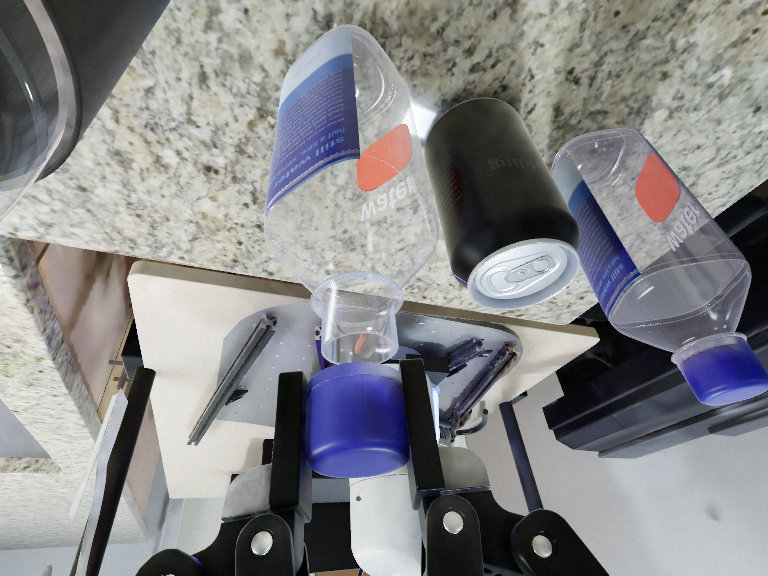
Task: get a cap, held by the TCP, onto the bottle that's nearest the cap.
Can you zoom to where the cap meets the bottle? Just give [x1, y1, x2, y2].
[220, 280, 470, 530]
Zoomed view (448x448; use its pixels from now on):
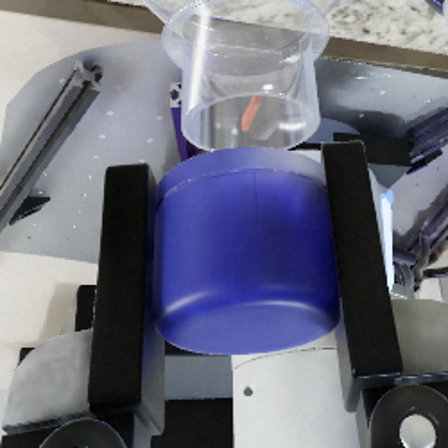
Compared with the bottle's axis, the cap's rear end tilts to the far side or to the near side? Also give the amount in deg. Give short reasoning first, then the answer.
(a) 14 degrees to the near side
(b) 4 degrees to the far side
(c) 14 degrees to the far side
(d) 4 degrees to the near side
Leading end at (246, 190)
20 mm back along its center line: (249, 308)
If it were straight, that would be at (251, 311)
The difference has a component of 2.2 px to the near side
At about 1.7 px/mm, that's 2.2 / 1.7 = 1.3 mm
Its rear end leans asin(1.3 / 20) = 4° that way, so its leading end points to the far side
Final answer: d
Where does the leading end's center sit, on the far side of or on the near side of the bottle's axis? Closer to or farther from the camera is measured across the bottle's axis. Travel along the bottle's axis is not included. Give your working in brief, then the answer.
Leading end at (246, 190), bottle at (251, 125)
Gap along the axis ≈ 11.8 mm
Pushed straight on, it lands at (243, 129)
Its miss has a component of 3.5 px to the far side
Scale that way ≈ 2.57 px/mm
Offset = 3.5 / 2.57 = 1.4 mm
Final answer: far side
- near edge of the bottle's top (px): (250, 89)
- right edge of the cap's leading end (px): (333, 185)
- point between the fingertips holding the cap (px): (245, 179)
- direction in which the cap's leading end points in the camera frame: [-0.07, -0.76, 0.65]
